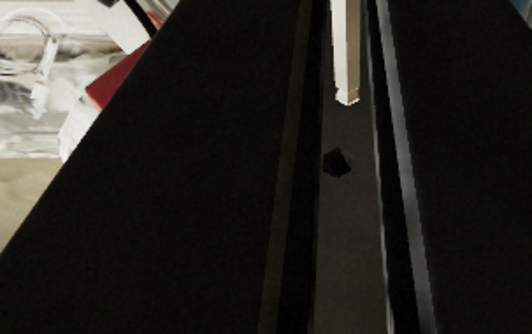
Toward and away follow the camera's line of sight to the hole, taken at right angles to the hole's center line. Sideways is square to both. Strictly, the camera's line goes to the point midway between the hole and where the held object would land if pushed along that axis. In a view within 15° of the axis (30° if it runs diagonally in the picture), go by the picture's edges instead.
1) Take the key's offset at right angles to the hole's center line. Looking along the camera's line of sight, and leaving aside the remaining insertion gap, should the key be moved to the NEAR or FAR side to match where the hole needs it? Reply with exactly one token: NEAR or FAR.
NEAR

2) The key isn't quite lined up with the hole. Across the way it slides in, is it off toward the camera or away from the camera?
away

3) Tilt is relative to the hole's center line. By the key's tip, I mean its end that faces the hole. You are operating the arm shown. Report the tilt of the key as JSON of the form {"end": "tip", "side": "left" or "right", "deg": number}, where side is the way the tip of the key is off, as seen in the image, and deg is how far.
{"end": "tip", "side": "left", "deg": 10}

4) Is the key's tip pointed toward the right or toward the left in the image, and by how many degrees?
Toward the left, 10°

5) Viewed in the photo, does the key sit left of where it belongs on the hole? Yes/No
No

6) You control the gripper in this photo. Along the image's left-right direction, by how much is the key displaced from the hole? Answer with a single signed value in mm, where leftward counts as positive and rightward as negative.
-8.6 mm

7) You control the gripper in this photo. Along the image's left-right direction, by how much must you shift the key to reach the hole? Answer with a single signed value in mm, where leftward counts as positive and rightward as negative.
+8.6 mm
